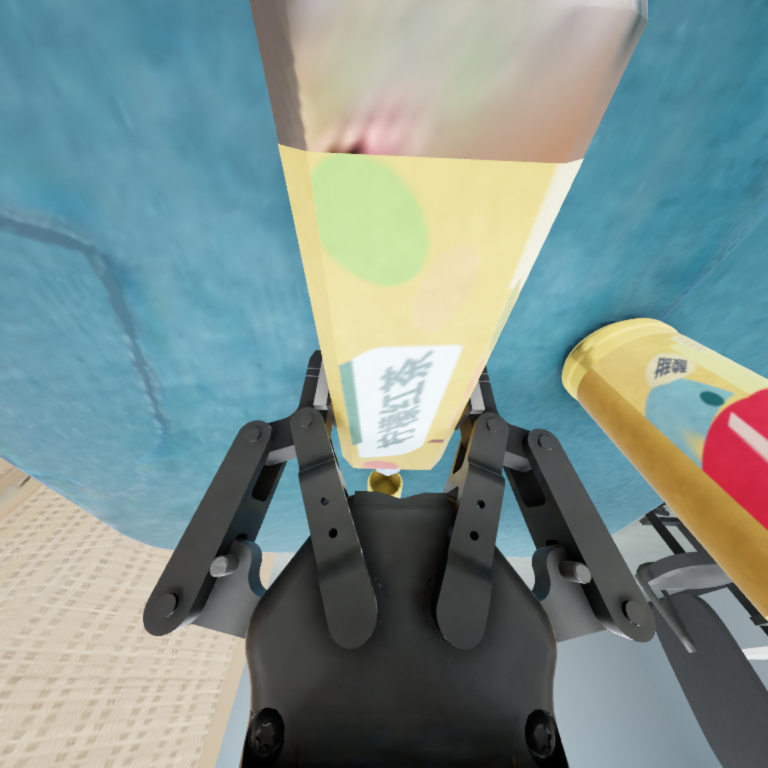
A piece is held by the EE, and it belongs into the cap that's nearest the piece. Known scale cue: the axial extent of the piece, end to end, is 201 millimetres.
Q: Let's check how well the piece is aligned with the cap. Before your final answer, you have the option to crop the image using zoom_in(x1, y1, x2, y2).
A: zoom_in(290, 390, 470, 570)
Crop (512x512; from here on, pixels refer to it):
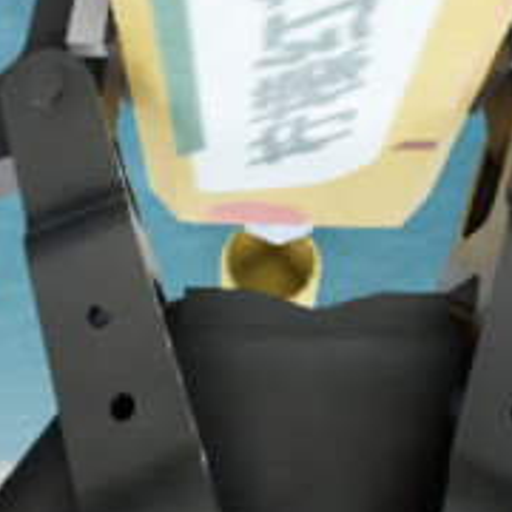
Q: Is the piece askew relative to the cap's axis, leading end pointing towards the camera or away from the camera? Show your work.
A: Leading end at [278, 201]
50 mm back along its center line: [288, 107]
If it were straight, that would be at [290, 74]
The difference has a component of 29.9 px towards the camera
At about 3.27 px/mm, that's 29.9 / 3.27 = 9.1 mm
Its tail end leans asin(9.1 / 50) = 10° that way, so its leading end points away from the camera
Final answer: Away
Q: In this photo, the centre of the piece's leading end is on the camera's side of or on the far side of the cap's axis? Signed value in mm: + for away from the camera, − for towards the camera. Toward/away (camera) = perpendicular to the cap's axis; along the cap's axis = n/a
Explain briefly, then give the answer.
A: Leading end at [278, 201], cap at [270, 259]
Gap along the axis ≈ 24.2 mm
Pushed straight in, it lands at [273, 249]
Its miss has a component of 10.4 px away from the camera
Scale that way ≈ 3.13 px/mm
Offset = 10.4 / 3.13 = 3.3 mm
Final answer: +3.3
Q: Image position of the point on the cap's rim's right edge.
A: [314, 264]
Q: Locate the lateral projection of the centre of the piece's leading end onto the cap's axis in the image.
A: [275, 211]
